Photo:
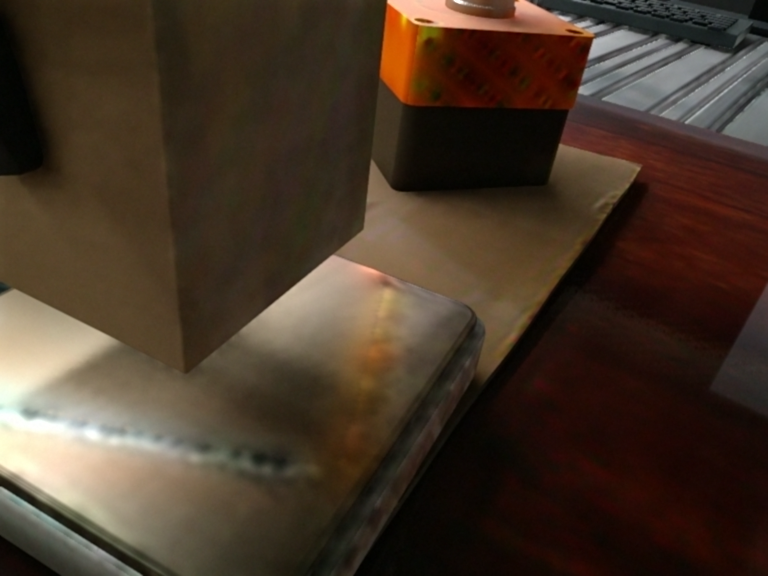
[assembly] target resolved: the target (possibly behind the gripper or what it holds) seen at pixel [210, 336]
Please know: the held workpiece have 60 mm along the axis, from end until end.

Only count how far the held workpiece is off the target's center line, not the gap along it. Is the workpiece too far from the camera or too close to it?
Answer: Too far from the camera, by 3.4 mm.
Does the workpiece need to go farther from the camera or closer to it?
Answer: Closer to the camera, by 3.4 mm.
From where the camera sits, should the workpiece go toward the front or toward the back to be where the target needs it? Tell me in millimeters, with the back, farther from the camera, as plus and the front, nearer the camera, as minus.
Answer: -3.4 mm
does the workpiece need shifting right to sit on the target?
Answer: yes
